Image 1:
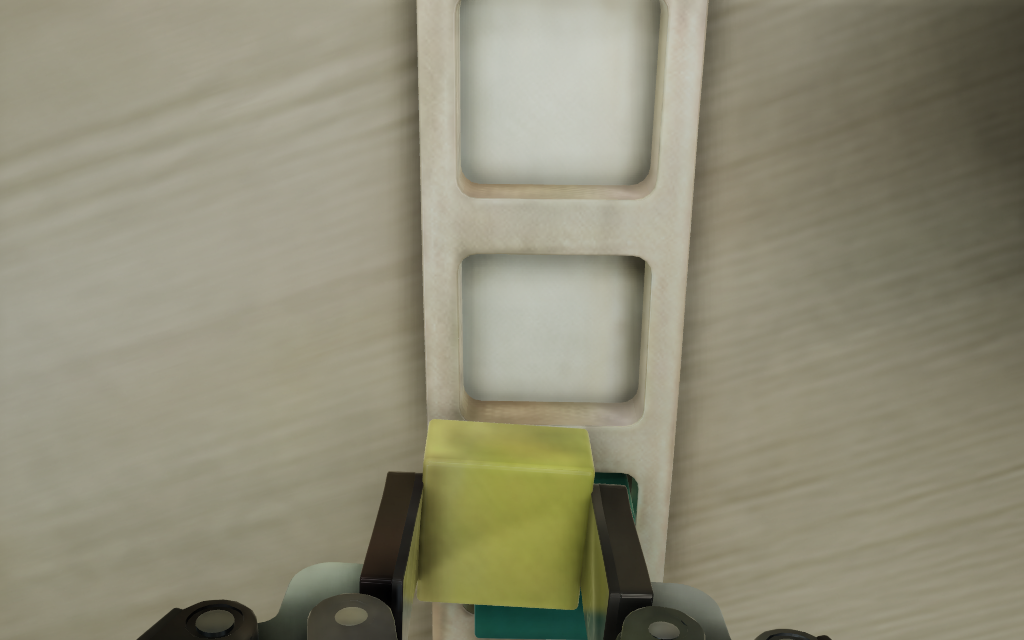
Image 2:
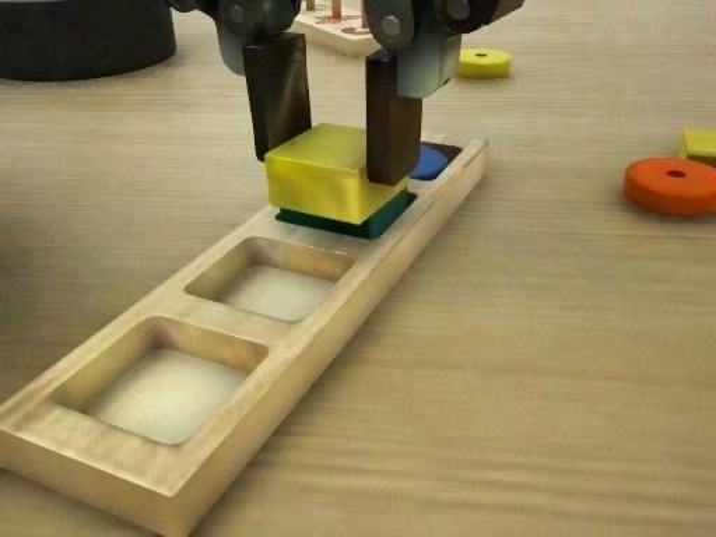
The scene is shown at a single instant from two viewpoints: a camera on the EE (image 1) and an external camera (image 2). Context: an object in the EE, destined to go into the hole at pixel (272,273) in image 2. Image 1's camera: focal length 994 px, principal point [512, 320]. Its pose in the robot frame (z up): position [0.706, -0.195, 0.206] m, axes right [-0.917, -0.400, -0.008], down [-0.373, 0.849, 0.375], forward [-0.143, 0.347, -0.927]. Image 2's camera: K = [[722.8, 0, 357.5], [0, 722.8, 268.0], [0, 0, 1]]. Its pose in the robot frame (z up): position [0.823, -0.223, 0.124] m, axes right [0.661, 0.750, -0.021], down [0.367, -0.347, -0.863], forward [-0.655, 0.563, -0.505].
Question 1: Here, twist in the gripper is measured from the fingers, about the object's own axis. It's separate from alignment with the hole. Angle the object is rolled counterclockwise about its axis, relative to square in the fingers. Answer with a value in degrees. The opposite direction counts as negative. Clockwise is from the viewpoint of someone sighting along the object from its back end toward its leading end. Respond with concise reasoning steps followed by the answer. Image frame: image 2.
Across its leading end, its midline runs from [297, 187] to [386, 205]
Square in the fingers, that would run from [297, 187] to [386, 204]
So it's rolled about 0°
Final answer: 0
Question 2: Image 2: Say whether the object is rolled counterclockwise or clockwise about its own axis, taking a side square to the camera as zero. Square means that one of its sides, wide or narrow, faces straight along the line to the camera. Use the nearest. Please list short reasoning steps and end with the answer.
Across its leading end, its midline runs from [297, 187] to [386, 205]
Square to the camera, that would run from [289, 198] to [391, 193]
So it's rolled about 32° clockwise
Final answer: Clockwise
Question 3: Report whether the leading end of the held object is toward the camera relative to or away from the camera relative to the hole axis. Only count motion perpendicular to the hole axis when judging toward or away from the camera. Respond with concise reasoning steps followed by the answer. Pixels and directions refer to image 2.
Image 2: leading end at [340, 195], hole at [272, 273]
Image 1: leading end at [503, 491], hole at [553, 343]
Let g be the gap along the axis, d the offset away from image 2's camera, and s the offset to the right in image 2
s ≈ 22.0 mm
In image 2 it looks 21.9 mm out along the axis: 0.86 g + 0.5 d - 0.03 s = 21.9
In image 1 it looks 29.3 mm out along the axis: 0.4 g + 0.83 d + 0.39 s = 29.3
Solving: g = 16.3 mm, d = 17.1 mm
Final answer: Away
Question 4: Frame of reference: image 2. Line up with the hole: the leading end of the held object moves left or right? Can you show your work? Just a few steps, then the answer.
Leading end at [340, 195], hole at [272, 273]
Gap along the axis ≈ 16.1 mm
Pushed straight in, it lands at [342, 241]
Its miss has a component of 71.5 px right
Scale that way ≈ 3.25 px/mm
Offset = 71.5 / 3.25 = 22.0 mm
Final answer: Left
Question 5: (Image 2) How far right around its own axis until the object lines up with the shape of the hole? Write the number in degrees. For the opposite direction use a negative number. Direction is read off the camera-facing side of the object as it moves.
+4
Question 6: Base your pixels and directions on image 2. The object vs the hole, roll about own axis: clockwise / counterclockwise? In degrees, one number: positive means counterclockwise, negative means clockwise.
-4
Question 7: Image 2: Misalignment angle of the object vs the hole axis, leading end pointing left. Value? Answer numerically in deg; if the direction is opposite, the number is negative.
-1
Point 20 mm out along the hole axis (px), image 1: [556, 385]
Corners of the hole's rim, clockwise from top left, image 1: [456, 253], [654, 256], [642, 427], [458, 425]
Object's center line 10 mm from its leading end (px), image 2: [339, 165]
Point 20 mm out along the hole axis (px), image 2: [266, 212]
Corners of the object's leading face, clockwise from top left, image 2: [268, 206], [324, 169], [409, 185], [359, 226]
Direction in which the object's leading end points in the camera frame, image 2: [0.04, 0.87, 0.49]
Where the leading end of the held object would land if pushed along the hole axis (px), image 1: [504, 451]
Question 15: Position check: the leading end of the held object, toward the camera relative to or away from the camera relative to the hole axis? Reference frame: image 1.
Away
